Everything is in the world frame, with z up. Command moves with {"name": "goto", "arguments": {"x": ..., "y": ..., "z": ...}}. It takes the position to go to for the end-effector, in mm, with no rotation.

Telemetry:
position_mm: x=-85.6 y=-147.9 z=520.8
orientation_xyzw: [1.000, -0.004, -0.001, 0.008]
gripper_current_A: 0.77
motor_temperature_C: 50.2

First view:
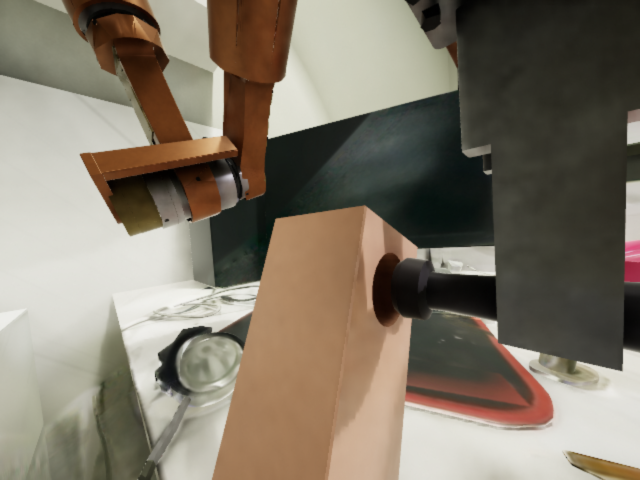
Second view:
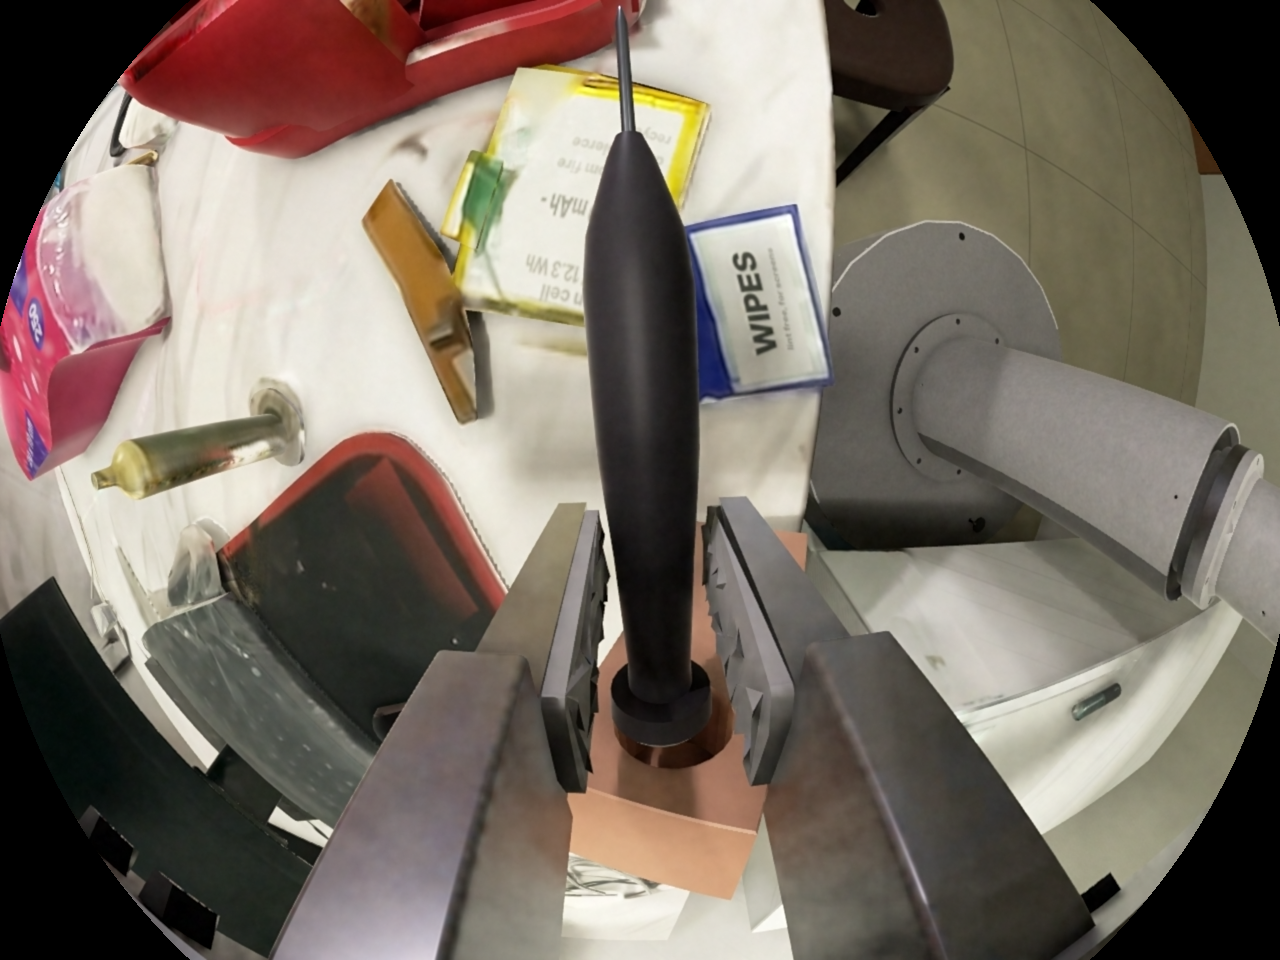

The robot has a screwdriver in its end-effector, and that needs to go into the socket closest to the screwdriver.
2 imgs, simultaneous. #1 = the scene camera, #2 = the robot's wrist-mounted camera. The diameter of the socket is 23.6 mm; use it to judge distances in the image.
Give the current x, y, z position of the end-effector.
x=-85.6 y=-147.9 z=520.8
